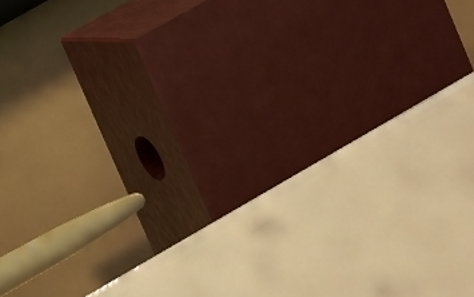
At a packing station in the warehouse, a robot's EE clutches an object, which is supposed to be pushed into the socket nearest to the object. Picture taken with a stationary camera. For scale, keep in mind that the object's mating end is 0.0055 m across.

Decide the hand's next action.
Shift the object 4.8 mm toward the top of the picture. Then slide it straight in.
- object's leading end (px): (142, 197)
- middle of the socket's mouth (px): (149, 158)
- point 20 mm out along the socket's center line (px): (47, 216)
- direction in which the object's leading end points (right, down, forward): [0.83, -0.45, 0.34]
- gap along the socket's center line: 4.5 mm
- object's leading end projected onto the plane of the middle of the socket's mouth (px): (165, 184)
